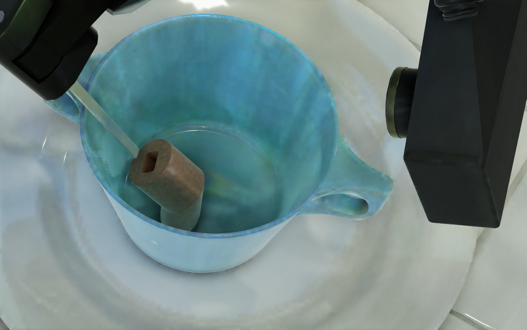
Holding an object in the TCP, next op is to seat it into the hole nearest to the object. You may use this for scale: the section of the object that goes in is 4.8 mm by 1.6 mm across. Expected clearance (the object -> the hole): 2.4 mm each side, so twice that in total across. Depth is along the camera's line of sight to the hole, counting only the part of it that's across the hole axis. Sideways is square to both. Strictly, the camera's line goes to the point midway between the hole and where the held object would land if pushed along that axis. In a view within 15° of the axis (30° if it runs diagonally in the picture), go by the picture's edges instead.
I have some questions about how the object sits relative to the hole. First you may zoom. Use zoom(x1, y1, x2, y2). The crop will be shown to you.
zoom(70, 100, 170, 200)
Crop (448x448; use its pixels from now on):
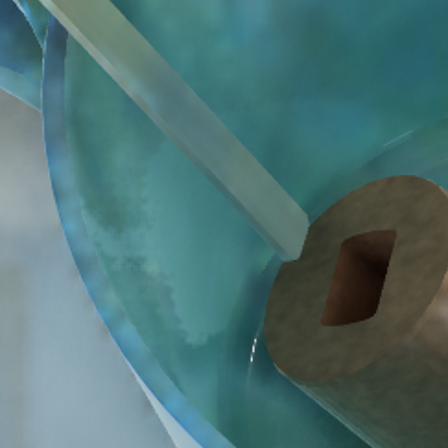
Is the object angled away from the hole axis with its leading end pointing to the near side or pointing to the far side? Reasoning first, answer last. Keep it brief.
If it were straight, the object would be seen about 54° from end-on
It's seen about 47° from end-on
Its tail end leans 54 - 47 = 7° to the near side, so its leading end points to the far side
Answer: Far side
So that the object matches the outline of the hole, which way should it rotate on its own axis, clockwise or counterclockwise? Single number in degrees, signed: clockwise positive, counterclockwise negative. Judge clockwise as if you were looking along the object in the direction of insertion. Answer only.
-3
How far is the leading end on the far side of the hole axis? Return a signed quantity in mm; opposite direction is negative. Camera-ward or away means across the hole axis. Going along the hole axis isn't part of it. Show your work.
Leading end at (298, 241), hole at (358, 277)
Gap along the axis ≈ 6.1 mm
Pushed straight in, it lands at (343, 278)
Its miss has a component of 11.6 px to the far side
Scale that way ≈ 6.9 px/mm
Offset = 11.6 / 6.9 = 1.7 mm
Answer: 1.7
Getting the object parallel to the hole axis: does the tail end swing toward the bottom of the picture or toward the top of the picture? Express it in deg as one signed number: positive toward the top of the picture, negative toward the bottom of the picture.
-5
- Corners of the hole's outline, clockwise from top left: (343, 238), (399, 224), (375, 317), (318, 330)
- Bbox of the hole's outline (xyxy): [318, 224, 399, 330]
